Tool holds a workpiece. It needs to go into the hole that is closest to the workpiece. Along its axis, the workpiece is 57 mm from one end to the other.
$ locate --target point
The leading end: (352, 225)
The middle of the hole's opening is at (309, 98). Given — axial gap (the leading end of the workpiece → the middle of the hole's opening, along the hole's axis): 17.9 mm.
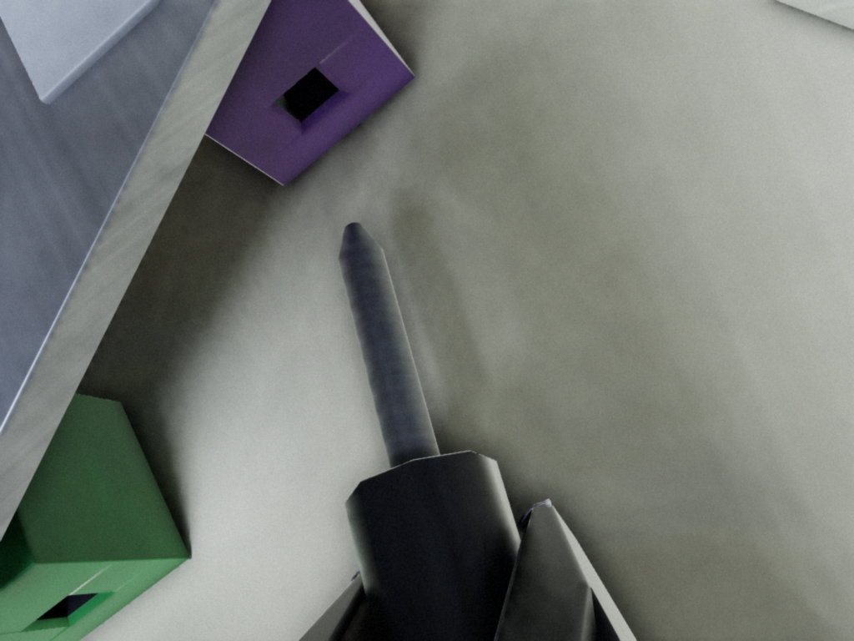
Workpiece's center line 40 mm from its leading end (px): (449, 590)
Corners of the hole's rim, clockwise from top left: (275, 104), (315, 69), (342, 92), (304, 126)
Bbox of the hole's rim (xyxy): [275, 69, 342, 126]
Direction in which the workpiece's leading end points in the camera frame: [-0.26, -0.88, 0.41]
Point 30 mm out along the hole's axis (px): (434, 294)
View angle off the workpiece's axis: 58.9 degrees
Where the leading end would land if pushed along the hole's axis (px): (282, 112)

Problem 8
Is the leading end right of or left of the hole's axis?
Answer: Left

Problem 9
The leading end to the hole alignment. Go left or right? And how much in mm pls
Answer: Right, 3.5 mm
